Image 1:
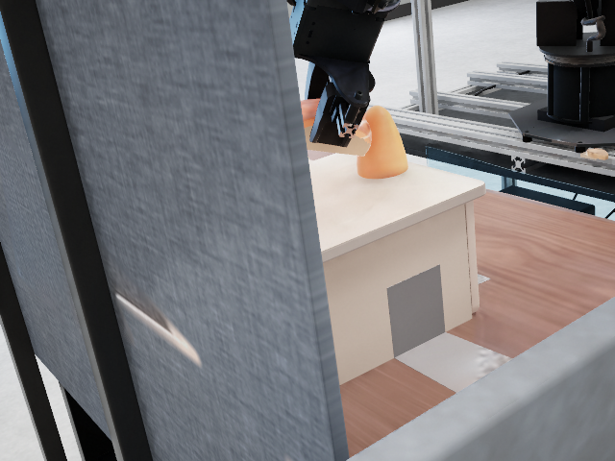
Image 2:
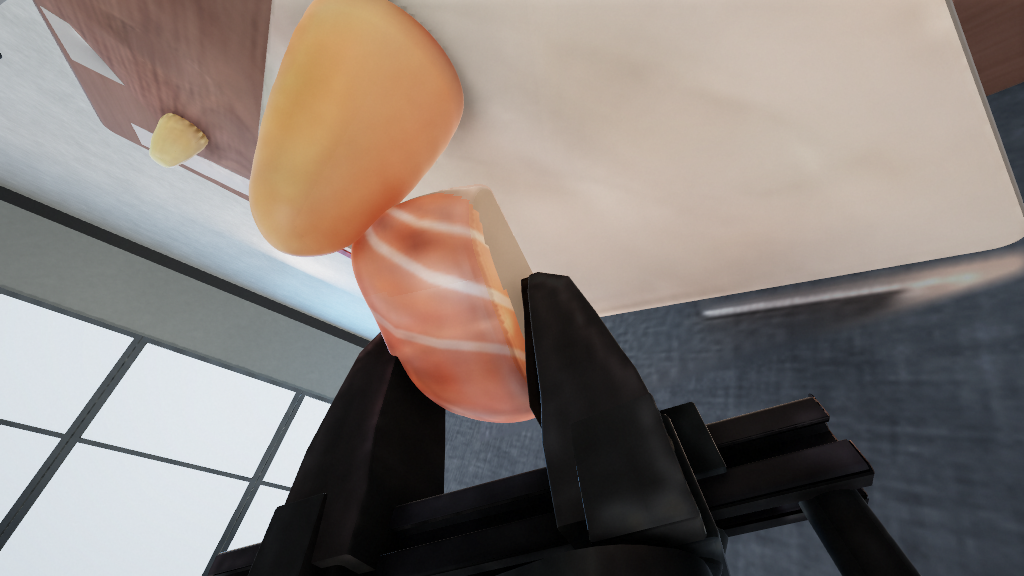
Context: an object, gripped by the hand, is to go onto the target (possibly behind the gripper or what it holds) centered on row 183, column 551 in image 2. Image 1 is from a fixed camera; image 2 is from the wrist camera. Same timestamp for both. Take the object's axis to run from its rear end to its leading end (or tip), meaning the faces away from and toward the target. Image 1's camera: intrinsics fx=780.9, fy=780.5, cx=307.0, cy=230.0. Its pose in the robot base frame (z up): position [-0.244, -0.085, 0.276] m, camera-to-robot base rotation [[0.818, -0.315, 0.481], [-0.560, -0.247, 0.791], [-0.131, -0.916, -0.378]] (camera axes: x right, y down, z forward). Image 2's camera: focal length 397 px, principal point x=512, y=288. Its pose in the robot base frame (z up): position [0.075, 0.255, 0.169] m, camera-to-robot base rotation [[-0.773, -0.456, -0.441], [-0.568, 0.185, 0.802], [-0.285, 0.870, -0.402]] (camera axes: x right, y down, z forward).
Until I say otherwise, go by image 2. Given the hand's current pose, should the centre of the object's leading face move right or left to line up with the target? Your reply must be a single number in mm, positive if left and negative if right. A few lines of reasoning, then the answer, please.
Leading end at x=480, y=283, target at x=551, y=183
Gap along the axis ≈ 31.5 mm
Pushed straight on, it lands at x=515, y=186
Its miss has a component of 33.2 px left
Scale that way ≈ 3.63 px/mm
Offset = 33.2 / 3.63 = 9.1 mm
So: -9.1
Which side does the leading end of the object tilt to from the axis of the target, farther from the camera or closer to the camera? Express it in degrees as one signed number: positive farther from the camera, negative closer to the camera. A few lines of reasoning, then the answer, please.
If it were straight, the object would be seen about 67° from end-on
It's seen about 42° from end-on
Its rear end leans 67 - 42 = 25° closer to the camera, so its leading end points farther from the camera
So: 25
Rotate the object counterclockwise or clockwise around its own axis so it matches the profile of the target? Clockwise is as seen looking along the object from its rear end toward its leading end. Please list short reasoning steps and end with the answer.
Across its leading end, its midline runs from x=432, y=294 to x=533, y=269
Matched to the target, that would run from x=447, y=309 to x=518, y=251
So it's rolled about 24° clockwise
So: counterclockwise
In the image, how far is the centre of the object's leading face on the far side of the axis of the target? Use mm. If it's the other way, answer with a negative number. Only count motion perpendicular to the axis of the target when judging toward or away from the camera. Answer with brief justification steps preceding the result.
Image 2: leading end at x=480, y=283, target at x=551, y=183
Image 1: leading end at x=326, y=142, target at x=334, y=191
Let g be the gap along the axis, d the offset away from image 2's camera, and s the offset to the right in image 2
s ≈ -9.1 mm
In image 2 it looks 28.1 mm out along the axis: 0.77 g + 0.63 d + 0.03 s = 28.1
In image 1 it looks -1.1 mm across the axis (right is positive): -0.87 d - 0.49 s = -1.1
Solving: g = 31.6 mm, d = 6.4 mm
So: 6.4
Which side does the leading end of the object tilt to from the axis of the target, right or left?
left
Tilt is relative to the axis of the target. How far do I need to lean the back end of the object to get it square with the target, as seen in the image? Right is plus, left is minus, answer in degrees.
-2°
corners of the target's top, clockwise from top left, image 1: x=191, y=200, x=353, y=146, x=489, y=182, x=306, y=256
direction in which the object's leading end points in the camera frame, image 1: [-0.23, 0.79, 0.57]
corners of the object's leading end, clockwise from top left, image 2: x=374, y=212, x=484, y=171, x=569, y=342, x=477, y=357
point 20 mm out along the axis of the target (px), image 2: x=532, y=244
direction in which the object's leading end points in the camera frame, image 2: [0.17, -0.64, 0.75]
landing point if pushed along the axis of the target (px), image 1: x=331, y=186
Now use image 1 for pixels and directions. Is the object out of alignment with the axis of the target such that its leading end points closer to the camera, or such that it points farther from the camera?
farther
